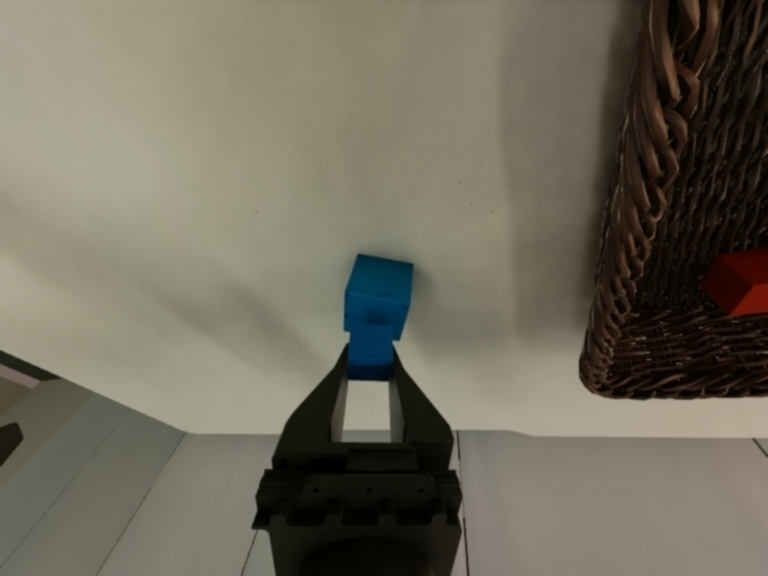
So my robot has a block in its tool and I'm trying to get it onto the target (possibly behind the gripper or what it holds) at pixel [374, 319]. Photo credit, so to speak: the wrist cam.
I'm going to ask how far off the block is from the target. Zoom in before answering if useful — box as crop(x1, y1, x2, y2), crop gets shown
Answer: crop(310, 250, 460, 400)
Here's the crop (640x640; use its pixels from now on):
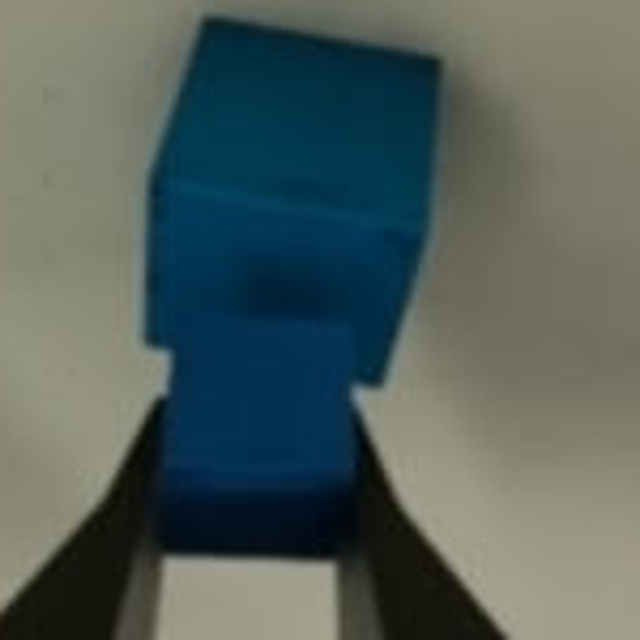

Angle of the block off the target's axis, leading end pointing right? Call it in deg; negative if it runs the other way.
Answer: -8

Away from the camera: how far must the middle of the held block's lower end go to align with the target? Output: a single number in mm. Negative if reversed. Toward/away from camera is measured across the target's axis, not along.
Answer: 2

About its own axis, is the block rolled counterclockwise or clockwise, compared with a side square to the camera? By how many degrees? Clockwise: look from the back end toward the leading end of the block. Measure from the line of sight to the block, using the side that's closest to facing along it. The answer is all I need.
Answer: 2 deg clockwise
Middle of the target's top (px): (273, 295)
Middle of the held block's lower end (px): (257, 367)
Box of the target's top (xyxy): [140, 179, 431, 394]
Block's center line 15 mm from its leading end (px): (255, 442)
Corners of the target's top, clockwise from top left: (145, 179), (431, 231), (383, 394), (140, 349)
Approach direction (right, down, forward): [0.13, -0.68, 0.72]
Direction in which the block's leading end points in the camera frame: [-0.01, -0.69, 0.72]
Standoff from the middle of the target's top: 18 mm
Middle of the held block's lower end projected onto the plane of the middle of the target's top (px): (273, 288)
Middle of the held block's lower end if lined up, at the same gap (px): (257, 374)
